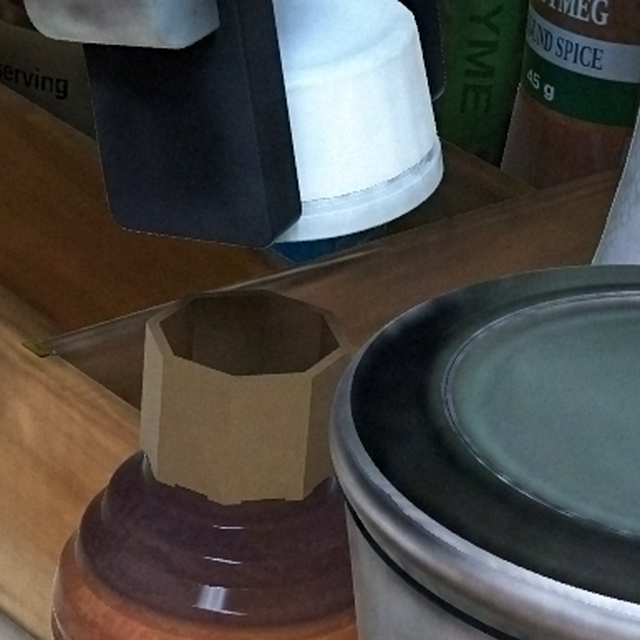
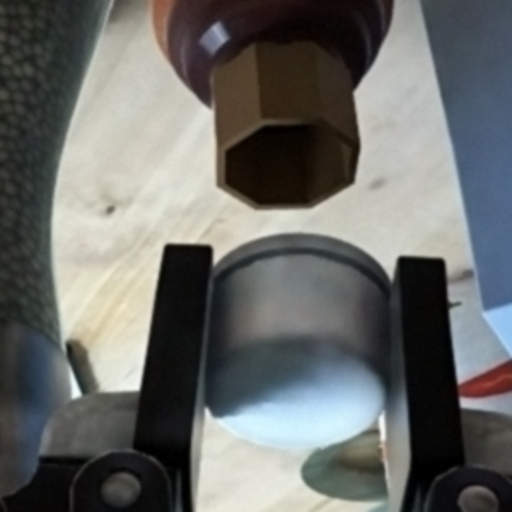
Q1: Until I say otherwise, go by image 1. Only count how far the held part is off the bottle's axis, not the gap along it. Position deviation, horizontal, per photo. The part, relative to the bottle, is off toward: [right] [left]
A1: Right

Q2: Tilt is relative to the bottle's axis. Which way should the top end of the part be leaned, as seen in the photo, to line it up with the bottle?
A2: Right

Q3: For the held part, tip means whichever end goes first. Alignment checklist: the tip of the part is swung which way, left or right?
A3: right

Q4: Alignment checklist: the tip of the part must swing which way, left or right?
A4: left

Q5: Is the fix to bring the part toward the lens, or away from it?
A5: Away from the lens, 2.8 mm.

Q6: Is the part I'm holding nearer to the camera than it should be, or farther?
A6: It's nearer than it should be.

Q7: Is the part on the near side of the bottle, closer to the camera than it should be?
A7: Yes
